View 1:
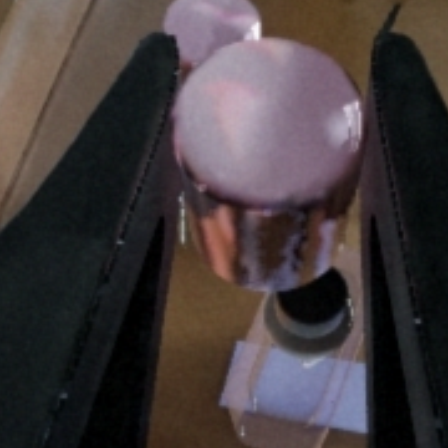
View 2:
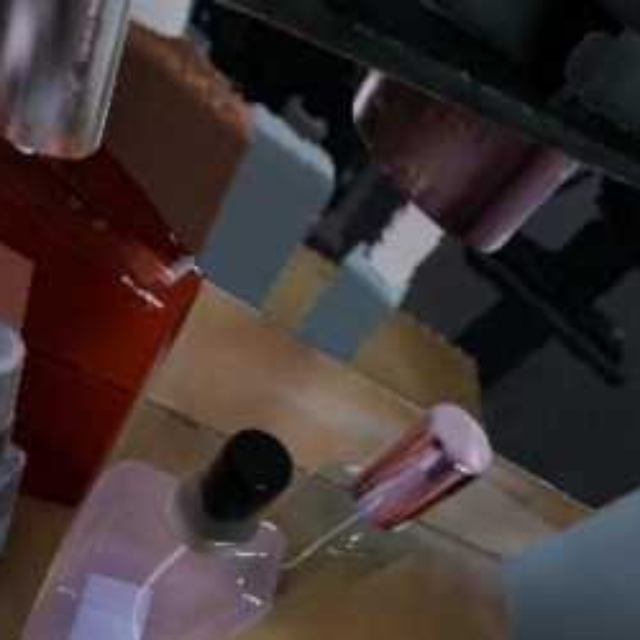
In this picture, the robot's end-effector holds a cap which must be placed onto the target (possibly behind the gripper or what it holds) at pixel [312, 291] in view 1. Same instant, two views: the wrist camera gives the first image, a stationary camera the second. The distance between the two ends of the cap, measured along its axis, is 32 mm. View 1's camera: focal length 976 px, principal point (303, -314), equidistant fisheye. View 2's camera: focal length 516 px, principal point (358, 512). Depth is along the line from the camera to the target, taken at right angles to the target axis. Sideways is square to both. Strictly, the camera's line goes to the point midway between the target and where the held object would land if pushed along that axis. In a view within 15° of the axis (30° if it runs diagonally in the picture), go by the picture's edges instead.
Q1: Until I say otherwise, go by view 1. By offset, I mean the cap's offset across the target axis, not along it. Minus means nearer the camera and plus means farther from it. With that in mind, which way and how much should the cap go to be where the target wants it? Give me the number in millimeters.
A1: +2.7 mm
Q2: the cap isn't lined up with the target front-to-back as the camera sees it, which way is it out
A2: forward, toward the camera
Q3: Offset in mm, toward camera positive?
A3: 2.7 mm
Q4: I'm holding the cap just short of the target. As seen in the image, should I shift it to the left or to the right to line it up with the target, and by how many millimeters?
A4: To the right, 6.5 mm
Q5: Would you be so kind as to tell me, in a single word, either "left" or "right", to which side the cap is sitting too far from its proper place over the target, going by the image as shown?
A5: left
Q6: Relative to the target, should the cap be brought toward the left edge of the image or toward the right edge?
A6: It should be brought toward the right edge.
